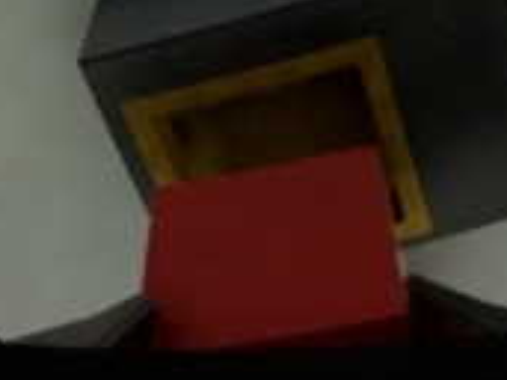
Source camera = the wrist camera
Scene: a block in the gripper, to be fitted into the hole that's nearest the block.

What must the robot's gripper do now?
Swing the block's tail end 2 degrees toward the camera, pivoting on its leading end. Twist it 3 degrees counterclockwise, as seen from its tail end. Shift the block 2 mm toward the camera. Then slide it straight in.
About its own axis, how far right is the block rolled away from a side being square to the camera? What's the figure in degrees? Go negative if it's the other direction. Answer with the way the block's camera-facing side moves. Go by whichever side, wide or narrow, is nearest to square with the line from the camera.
-11
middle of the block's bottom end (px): (289, 245)
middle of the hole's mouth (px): (283, 173)
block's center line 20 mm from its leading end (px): (293, 324)
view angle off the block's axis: 44 degrees
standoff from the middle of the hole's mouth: 20 mm
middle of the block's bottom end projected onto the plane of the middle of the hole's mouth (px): (285, 181)
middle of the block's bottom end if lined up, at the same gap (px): (286, 237)
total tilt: 2 degrees
